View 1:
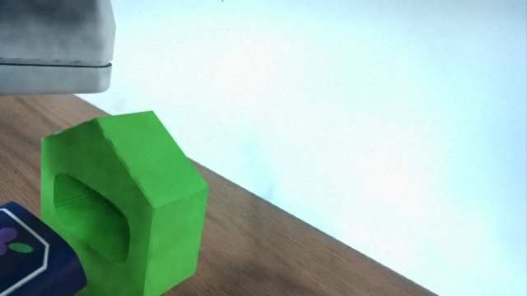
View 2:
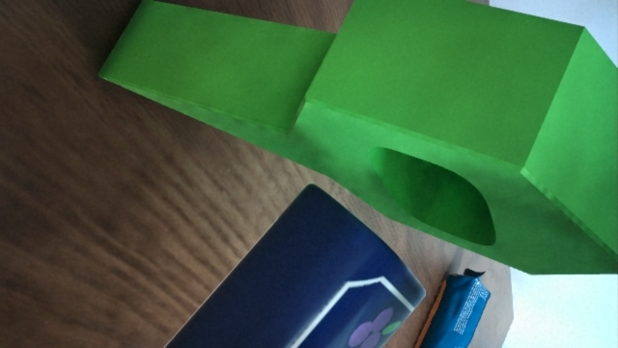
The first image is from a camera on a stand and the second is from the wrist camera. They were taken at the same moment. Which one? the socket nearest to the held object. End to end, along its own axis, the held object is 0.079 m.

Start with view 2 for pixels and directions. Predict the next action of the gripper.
Tilt the held object's back end 15° right and 5° to the near side, pivoting on its leading end. Move the held object 7.0 mm right and 1.1 mm to the far side. Then slide it straight in.
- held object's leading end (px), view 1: (48, 241)
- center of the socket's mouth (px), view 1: (88, 216)
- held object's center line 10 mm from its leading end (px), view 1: (16, 260)
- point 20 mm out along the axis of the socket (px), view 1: (26, 238)
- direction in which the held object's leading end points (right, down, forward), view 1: [0.59, -0.43, 0.69]
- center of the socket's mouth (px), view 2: (435, 201)
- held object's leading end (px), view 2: (373, 241)
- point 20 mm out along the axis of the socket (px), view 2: (389, 301)
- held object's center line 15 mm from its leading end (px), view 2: (319, 305)
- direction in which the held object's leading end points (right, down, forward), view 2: [0.66, -0.75, 0.07]
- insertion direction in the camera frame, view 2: [0.44, -0.87, 0.20]
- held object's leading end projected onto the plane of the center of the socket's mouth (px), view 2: (401, 184)
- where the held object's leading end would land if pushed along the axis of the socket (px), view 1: (82, 228)
